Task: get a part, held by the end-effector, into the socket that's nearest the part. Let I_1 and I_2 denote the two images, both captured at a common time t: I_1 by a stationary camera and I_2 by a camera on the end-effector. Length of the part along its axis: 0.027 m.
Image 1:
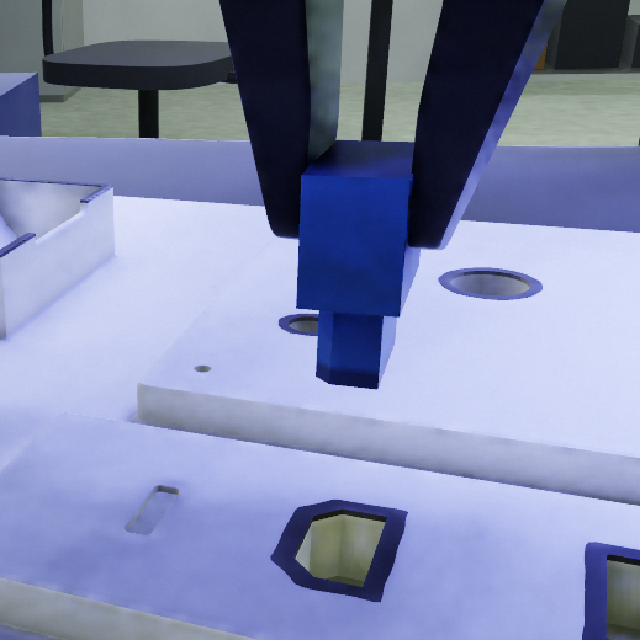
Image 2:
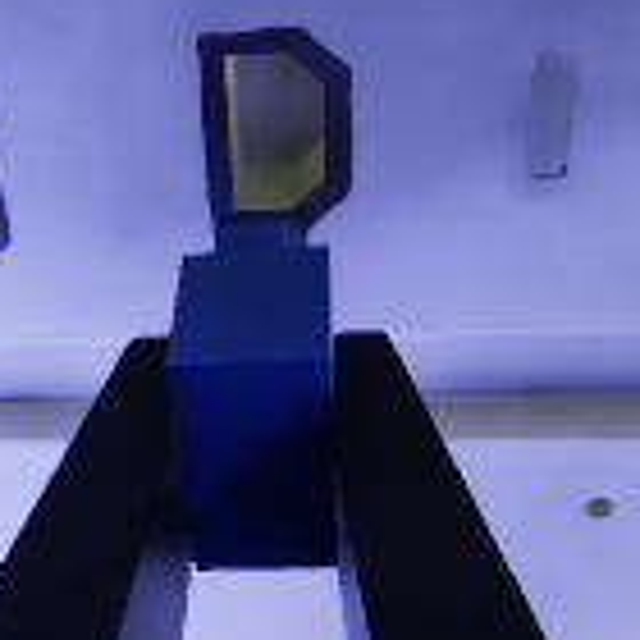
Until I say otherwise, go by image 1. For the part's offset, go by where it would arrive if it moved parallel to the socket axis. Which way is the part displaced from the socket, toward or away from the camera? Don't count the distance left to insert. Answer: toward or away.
away

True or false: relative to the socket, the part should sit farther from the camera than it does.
False
